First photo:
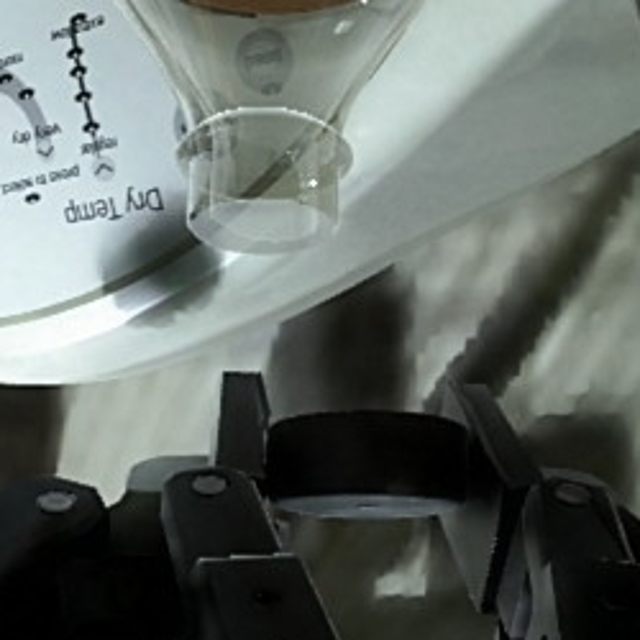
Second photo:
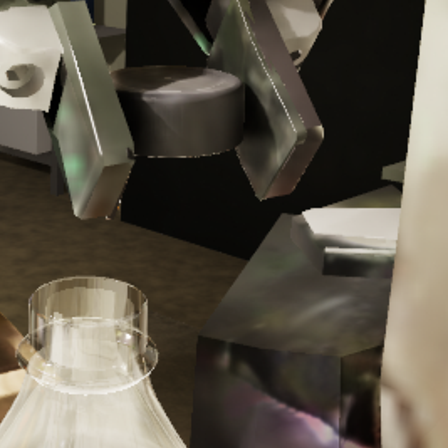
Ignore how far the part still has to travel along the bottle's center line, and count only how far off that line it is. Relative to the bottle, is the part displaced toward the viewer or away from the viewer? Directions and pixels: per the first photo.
Away from the viewer
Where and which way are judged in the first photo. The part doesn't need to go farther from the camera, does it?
No, it doesn't.
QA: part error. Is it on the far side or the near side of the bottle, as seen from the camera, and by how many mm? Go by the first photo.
Far side, 1.0 mm
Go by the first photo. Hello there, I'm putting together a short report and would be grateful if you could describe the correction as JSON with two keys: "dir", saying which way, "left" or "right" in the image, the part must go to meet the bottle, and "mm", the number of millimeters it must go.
{"dir": "left", "mm": 16.2}
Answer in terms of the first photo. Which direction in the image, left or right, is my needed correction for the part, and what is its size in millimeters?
Left, 16.2 mm
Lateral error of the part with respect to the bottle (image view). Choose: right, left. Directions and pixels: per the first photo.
Right
